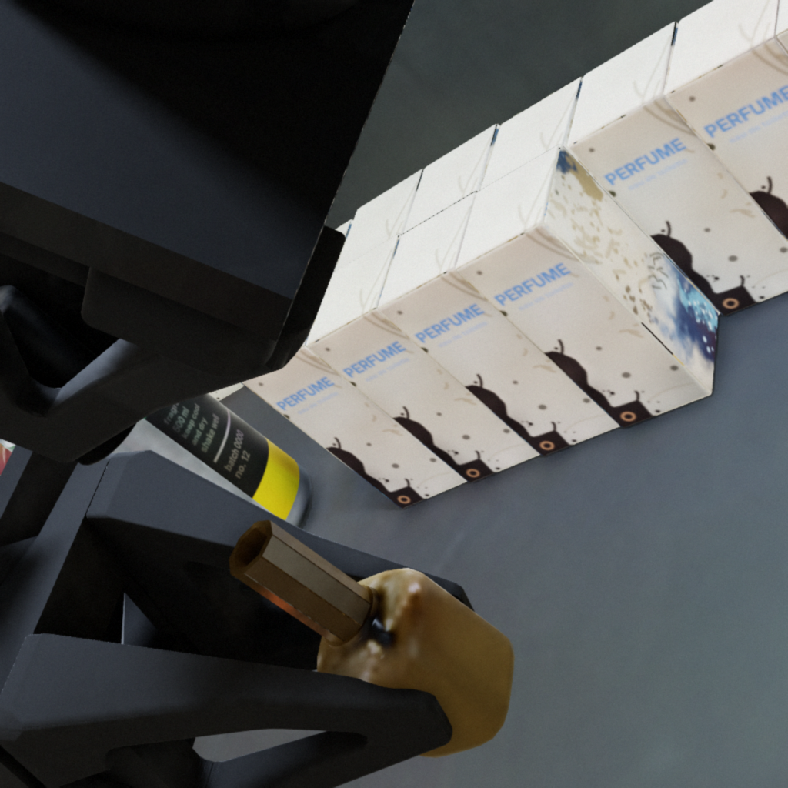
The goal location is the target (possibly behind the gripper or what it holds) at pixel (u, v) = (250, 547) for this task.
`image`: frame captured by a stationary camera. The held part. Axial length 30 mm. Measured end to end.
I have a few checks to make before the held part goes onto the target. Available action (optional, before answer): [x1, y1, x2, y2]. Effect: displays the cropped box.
[0, 280, 420, 700]
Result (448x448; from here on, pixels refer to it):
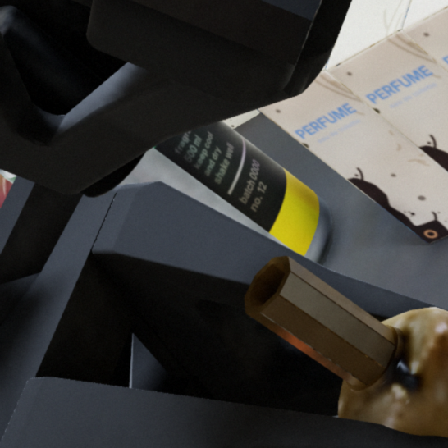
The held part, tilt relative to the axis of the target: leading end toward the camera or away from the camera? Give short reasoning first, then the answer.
Leading end at (121, 160)
10 mm back along its center line: (73, 121)
If it were straight, that would be at (71, 124)
The difference has a component of 0.6 px toward the camera
At about 1.72 px/mm, that's 0.6 / 1.72 = 0.3 mm
Its rear end leans asin(0.3 / 10) = 2° that way, so its leading end points away from the camera
Answer: away
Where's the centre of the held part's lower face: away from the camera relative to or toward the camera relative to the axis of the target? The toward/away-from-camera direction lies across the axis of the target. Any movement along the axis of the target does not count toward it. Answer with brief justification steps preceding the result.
Leading end at (121, 160), target at (266, 284)
Gap along the axis ≈ 33.3 mm
Pushed straight on, it lands at (273, 269)
Its miss has a component of 3.1 px away from the camera
Scale that way ≈ 2.55 px/mm
Offset = 3.1 / 2.55 = 1.2 mm
Answer: away
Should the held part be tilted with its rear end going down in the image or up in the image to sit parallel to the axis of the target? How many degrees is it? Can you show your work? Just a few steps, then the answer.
Leading end at (121, 160)
10 mm back along its center line: (73, 121)
If it were straight, that would be at (71, 124)
The difference has a component of 3.2 px up in the image
At about 6.47 px/mm, that's 3.2 / 6.47 = 0.5 mm
Its rear end leans asin(0.5 / 10) = 3° that way, so its leading end points down in the image
Answer: down, 3 degrees
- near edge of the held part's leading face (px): (135, 170)
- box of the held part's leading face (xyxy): [86, 121, 156, 200]
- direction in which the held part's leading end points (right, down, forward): [0.64, 0.61, 0.47]
